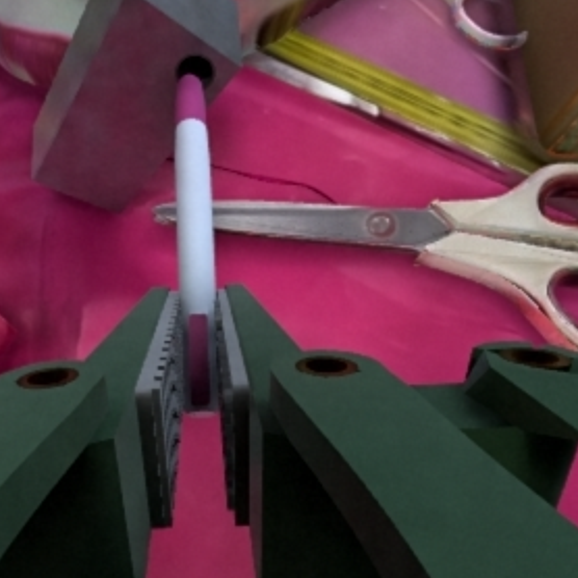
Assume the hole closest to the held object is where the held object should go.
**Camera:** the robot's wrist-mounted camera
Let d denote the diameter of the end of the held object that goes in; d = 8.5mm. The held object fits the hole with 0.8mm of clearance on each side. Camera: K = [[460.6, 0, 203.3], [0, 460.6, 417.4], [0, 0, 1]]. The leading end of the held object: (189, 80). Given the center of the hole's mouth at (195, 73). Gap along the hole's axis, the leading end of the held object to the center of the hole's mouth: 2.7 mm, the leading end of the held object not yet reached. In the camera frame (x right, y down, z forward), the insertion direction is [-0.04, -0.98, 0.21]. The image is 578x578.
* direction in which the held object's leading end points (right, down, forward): [-0.04, -0.98, 0.21]
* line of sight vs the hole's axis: 41°
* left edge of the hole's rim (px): (177, 74)
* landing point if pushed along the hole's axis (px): (188, 73)
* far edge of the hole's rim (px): (195, 89)
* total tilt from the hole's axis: 0°
